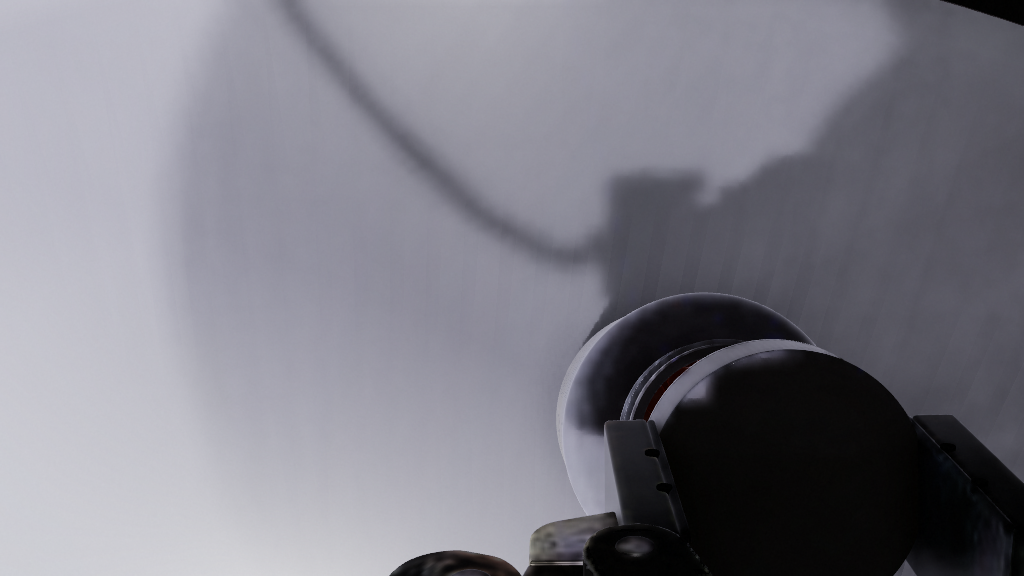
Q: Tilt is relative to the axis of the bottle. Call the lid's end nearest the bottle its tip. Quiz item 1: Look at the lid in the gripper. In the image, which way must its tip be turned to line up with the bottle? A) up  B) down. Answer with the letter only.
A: B

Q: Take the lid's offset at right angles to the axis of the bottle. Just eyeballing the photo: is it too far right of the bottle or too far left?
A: It's too far right.

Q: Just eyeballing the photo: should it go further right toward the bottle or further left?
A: It should go further left.

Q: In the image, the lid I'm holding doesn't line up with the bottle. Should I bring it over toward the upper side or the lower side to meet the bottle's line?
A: upper

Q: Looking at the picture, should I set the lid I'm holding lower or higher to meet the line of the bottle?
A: higher

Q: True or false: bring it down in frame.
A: False
